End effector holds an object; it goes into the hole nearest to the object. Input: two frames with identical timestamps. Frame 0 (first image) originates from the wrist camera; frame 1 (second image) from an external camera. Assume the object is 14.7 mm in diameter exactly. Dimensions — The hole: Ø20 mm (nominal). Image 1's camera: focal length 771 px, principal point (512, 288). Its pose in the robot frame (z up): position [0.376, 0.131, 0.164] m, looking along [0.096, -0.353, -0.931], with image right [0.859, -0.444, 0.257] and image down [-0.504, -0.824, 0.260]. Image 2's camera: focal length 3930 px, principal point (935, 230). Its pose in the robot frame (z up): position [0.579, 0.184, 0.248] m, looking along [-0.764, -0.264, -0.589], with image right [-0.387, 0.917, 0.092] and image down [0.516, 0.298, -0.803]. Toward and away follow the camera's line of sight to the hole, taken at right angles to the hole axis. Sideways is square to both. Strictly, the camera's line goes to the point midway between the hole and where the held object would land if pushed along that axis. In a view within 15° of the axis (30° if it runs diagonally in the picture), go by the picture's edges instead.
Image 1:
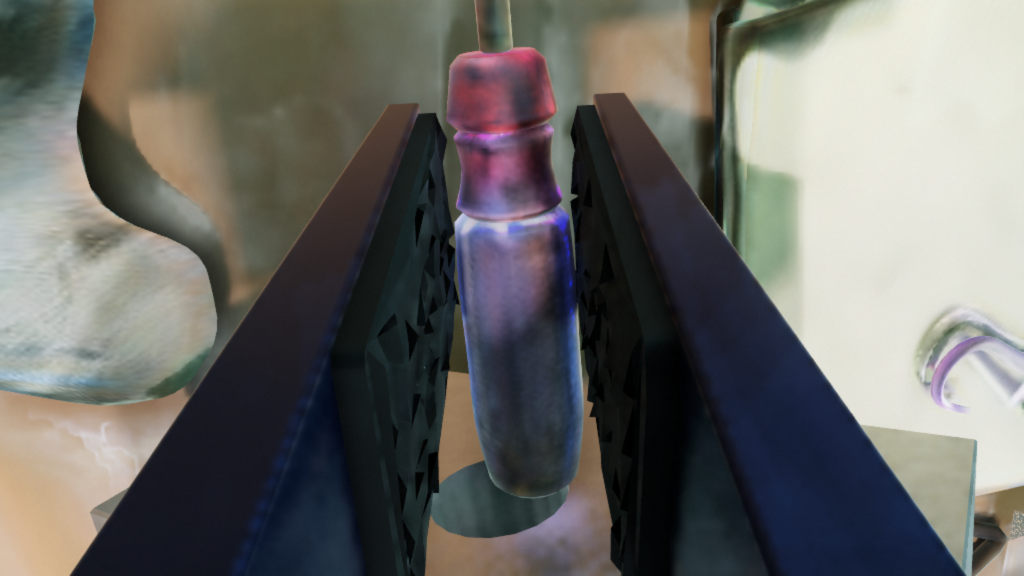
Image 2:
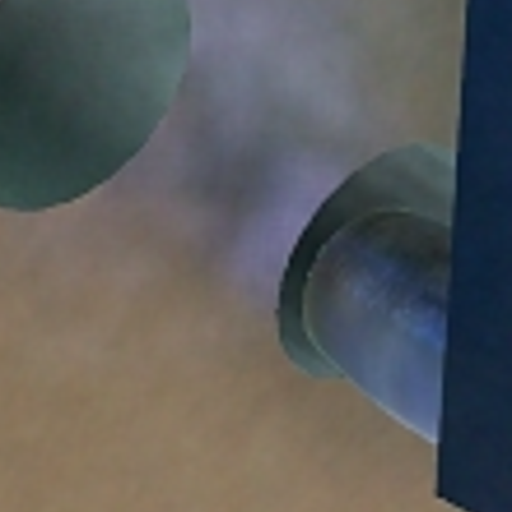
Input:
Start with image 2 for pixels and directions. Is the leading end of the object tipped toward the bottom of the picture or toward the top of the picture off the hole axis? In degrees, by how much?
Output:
1.7 degrees down
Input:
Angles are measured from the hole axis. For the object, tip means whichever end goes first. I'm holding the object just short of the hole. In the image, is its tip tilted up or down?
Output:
Down
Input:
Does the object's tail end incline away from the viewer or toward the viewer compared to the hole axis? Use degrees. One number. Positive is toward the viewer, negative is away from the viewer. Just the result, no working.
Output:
5.1
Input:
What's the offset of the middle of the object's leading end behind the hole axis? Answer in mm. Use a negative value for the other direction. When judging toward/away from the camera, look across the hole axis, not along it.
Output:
-5.5
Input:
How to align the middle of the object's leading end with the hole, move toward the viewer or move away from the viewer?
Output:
Away
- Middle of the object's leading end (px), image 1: (534, 476)
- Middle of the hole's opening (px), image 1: (498, 493)
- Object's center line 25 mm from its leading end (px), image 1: (519, 312)
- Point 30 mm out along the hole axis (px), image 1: (464, 296)
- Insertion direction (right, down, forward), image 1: [0.14, 0.94, 0.30]
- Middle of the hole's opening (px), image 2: (379, 262)
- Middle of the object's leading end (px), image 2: (358, 276)
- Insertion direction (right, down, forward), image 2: [-0.74, -0.45, 0.50]
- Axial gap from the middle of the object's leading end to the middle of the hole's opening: 3.1 mm
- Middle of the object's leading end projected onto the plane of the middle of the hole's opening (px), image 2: (329, 257)
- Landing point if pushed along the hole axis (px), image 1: (537, 495)
